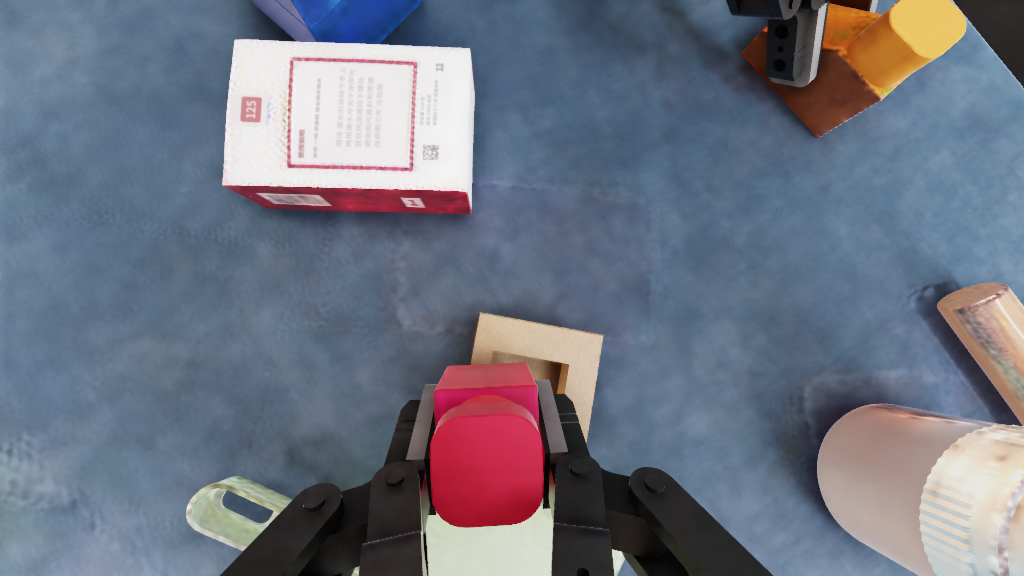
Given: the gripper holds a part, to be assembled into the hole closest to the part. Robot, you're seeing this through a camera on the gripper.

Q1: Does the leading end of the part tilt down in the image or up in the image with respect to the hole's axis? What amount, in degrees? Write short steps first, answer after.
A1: Leading end at (488, 403)
50 mm back along its center line: (487, 456)
If it were straight, that would be at (485, 435)
The difference has a component of 21.0 px down in the image
At about 3.76 px/mm, that's 21.0 / 3.76 = 5.6 mm
Its tail end leans asin(5.6 / 50) = 6° that way, so its leading end points up in the image
Answer: 6° up

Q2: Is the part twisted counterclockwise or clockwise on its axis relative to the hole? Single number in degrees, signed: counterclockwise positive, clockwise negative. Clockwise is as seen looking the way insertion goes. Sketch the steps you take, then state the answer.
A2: Across its leading end, its midline runs from (448, 406) to (528, 401)
Matched to the hole, that would run from (449, 397) to (528, 410)
So it's rolled about 13° counterclockwise
Answer: 13

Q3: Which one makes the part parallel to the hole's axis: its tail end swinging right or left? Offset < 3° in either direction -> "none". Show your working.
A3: Leading end at (488, 403)
50 mm back along its center line: (487, 456)
If it were straight, that would be at (485, 435)
The difference has a component of 2.1 px right
At about 3.64 px/mm, that's 2.1 / 3.64 = 0.6 mm
Its tail end leans asin(0.6 / 50) = 1° that way, so its leading end points left
Answer: none

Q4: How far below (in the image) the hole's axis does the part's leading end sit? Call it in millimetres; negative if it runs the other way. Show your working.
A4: Leading end at (488, 403), hole at (524, 396)
Gap along the axis ≈ 5.6 mm
Pushed straight in, it lands at (489, 401)
Its miss has a component of 4.7 px down in the image
Scale that way ≈ 2.49 px/mm
Offset = 4.7 / 2.49 = 1.9 mm
Answer: 1.9

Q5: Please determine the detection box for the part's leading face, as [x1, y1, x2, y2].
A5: [446, 361, 530, 446]

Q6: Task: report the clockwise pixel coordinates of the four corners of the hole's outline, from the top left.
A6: (492, 350), (569, 364), (556, 443), (477, 429)

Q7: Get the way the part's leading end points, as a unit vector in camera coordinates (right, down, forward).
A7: [-0.05, -0.01, 1.00]
